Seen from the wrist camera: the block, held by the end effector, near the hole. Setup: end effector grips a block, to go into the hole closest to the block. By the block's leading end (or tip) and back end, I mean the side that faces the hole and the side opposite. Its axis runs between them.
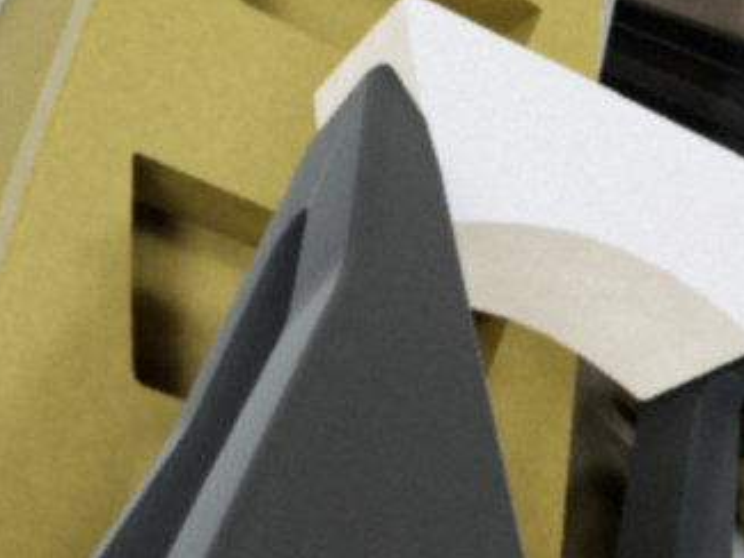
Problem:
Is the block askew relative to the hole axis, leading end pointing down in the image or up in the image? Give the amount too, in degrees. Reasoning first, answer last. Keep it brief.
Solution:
Leading end at (511, 262)
10 mm back along its center line: (570, 223)
If it were straight, that would be at (575, 231)
The difference has a component of 9.3 px up in the image
At about 10.51 px/mm, that's 9.3 / 10.51 = 0.9 mm
Its back end leans asin(0.9 / 10) = 5° that way, so its leading end points down in the image
Answer: Down, 5°
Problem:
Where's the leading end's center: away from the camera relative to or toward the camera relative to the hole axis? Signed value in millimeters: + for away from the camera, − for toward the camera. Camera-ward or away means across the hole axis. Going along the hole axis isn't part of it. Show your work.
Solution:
Leading end at (511, 262), hole at (317, 333)
Gap along the axis ≈ 24.6 mm
Pushed straight in, it lands at (383, 325)
Its miss has a component of 62.6 px away from the camera
Scale that way ≈ 7.12 px/mm
Offset = 62.6 / 7.12 = 8.8 mm
Answer: 8.8
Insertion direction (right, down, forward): [-0.61, 0.34, 0.71]
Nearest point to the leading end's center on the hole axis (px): (439, 270)
